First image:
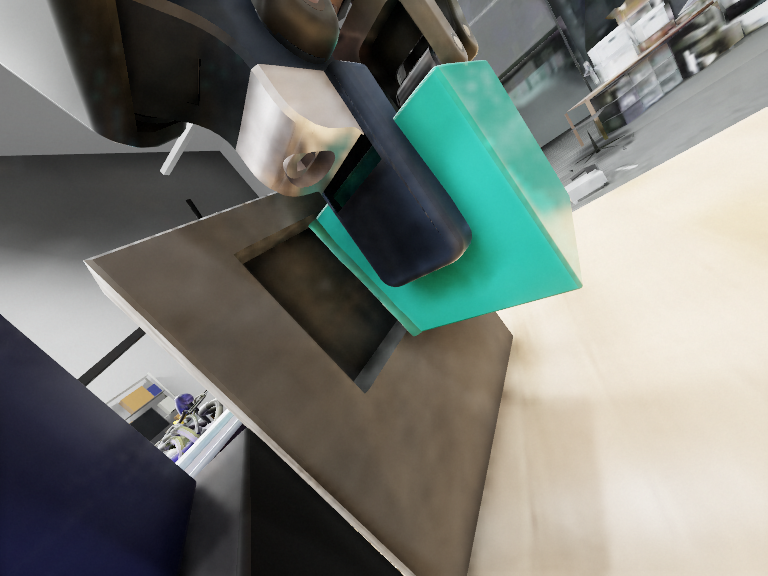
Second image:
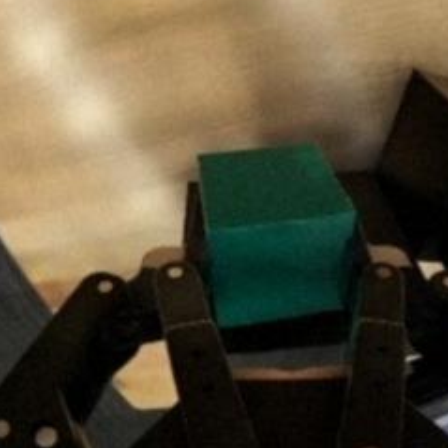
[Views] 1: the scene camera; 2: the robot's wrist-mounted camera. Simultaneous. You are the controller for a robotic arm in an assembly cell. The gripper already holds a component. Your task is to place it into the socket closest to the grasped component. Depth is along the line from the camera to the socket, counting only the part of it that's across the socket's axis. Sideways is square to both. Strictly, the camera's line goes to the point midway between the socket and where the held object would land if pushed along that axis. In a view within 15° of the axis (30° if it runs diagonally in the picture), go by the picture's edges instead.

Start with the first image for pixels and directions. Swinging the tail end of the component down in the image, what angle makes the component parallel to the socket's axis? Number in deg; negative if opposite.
0

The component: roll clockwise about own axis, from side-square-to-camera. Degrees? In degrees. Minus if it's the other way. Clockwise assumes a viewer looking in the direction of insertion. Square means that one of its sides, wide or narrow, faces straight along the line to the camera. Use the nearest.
-11

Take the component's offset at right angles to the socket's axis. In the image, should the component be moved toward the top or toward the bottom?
Bottom

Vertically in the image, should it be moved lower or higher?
Lower

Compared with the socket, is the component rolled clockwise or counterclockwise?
counterclockwise

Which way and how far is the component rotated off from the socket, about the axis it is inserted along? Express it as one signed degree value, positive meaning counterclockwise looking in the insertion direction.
+6°

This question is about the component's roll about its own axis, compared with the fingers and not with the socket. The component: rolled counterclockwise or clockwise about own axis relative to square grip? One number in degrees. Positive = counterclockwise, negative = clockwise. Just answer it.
9

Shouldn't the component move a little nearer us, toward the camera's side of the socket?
Yes

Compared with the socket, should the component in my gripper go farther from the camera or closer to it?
It should go closer to the camera.
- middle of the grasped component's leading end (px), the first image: (393, 247)
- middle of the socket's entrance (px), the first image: (358, 278)
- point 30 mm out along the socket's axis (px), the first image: (434, 227)
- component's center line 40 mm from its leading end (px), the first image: (502, 171)
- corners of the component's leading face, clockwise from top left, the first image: (305, 229), (380, 175), (448, 258), (410, 337)
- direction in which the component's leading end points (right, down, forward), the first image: [-0.61, 0.33, 0.72]
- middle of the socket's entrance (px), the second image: (320, 277)
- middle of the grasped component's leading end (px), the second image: (270, 278)
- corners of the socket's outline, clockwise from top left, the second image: (255, 243), (362, 234), (394, 313), (266, 328)
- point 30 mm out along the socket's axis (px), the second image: (325, 218)
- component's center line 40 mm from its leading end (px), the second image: (270, 194)
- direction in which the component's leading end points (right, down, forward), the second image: [0.01, 0.87, 0.49]
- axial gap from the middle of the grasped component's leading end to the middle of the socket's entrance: 1.7 mm
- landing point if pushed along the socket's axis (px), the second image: (270, 281)
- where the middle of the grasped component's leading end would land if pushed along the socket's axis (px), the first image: (390, 249)
